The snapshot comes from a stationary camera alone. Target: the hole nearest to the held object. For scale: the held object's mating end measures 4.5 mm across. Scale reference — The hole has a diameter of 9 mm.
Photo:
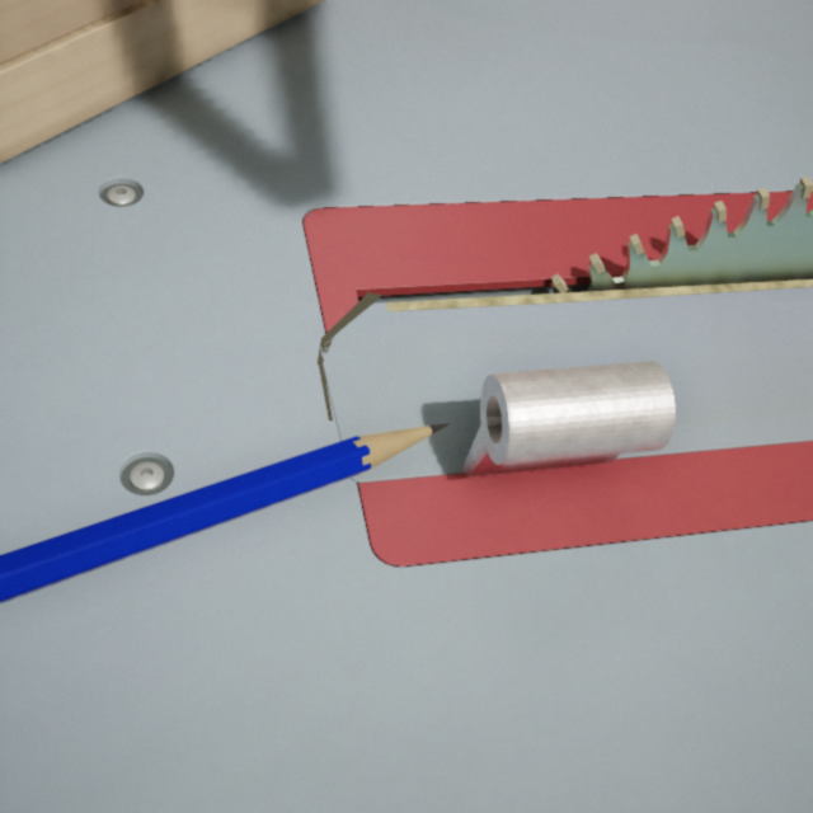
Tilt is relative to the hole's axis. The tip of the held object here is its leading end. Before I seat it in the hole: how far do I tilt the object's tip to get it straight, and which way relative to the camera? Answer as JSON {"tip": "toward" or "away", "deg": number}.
{"tip": "toward", "deg": 22}
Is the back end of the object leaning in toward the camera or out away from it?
toward
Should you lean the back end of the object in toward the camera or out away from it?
away
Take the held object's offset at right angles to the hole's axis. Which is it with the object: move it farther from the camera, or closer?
Move it farther from the camera, 4.5 mm.
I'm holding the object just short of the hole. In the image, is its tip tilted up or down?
Up
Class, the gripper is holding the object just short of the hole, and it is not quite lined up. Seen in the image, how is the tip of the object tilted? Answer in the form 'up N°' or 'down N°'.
up 11°
